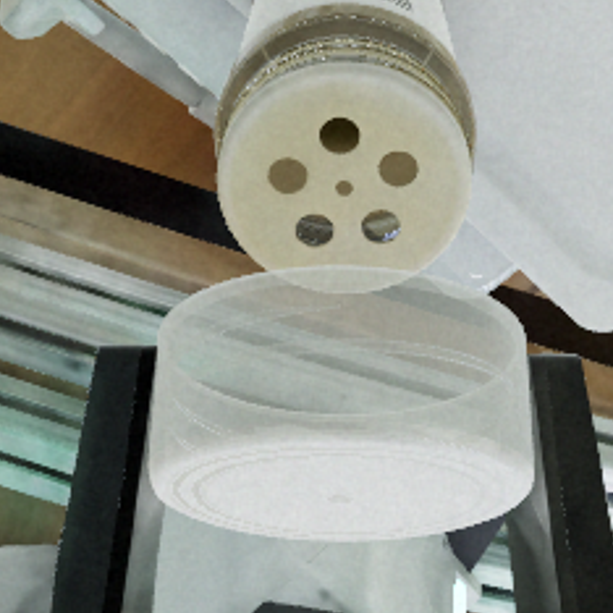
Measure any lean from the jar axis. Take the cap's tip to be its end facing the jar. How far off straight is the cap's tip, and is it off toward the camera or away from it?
29°, toward the camera
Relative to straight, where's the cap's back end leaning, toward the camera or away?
It's leaning away from the camera.
